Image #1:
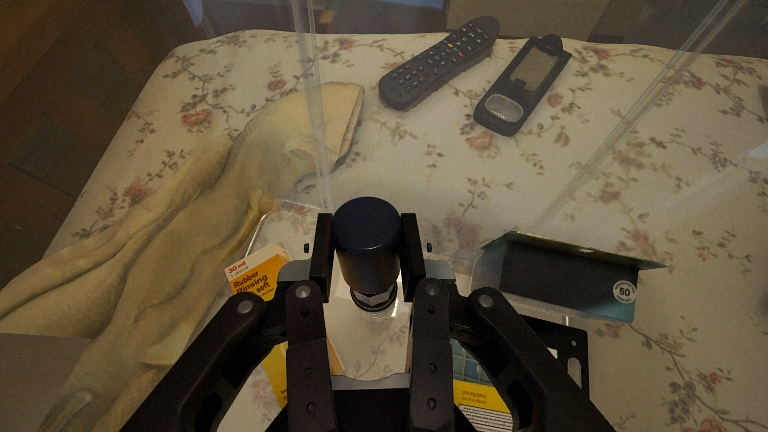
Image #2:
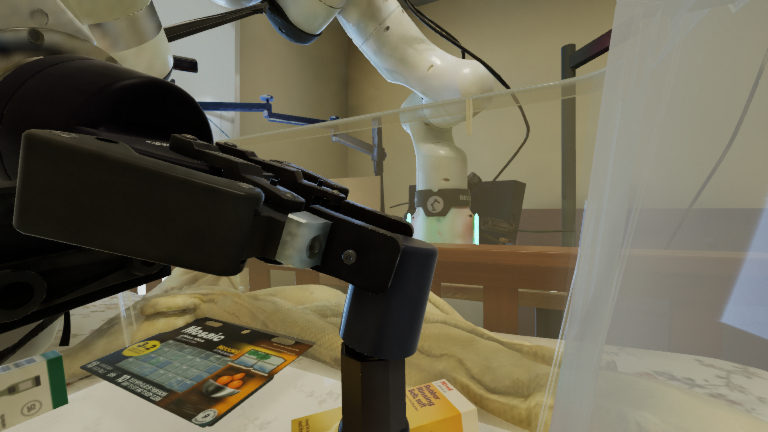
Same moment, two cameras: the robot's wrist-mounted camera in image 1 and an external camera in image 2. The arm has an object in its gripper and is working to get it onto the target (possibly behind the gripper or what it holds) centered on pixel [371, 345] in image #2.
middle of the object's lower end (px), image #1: [371, 266]
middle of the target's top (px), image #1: [370, 272]
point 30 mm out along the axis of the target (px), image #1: [367, 258]
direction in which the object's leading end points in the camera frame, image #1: [0.03, 0.61, 0.79]
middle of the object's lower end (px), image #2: [378, 337]
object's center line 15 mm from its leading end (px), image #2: [385, 304]
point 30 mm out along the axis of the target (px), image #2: [370, 277]
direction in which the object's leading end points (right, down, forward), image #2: [-0.21, 0.98, 0.06]
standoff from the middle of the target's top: 4.2 mm
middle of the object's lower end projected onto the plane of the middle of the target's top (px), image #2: [378, 346]
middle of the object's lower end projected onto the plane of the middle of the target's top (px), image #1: [371, 268]
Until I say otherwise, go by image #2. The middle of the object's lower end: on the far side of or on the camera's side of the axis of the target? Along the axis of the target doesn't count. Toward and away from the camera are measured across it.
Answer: camera's side
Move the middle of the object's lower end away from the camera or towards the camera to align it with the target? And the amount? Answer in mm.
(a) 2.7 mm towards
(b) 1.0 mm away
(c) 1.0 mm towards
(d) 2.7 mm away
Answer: b
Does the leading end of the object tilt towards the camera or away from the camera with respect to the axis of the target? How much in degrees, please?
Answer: away, 3 degrees
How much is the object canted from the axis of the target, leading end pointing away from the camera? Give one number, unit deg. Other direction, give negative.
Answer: 3
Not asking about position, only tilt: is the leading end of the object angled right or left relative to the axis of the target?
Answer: left
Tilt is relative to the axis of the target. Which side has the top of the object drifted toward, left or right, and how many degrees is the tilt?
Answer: Right, 13°
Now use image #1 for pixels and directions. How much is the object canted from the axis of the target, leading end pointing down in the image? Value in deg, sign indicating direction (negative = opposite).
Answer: 13
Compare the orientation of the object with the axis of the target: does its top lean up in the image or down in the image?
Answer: up
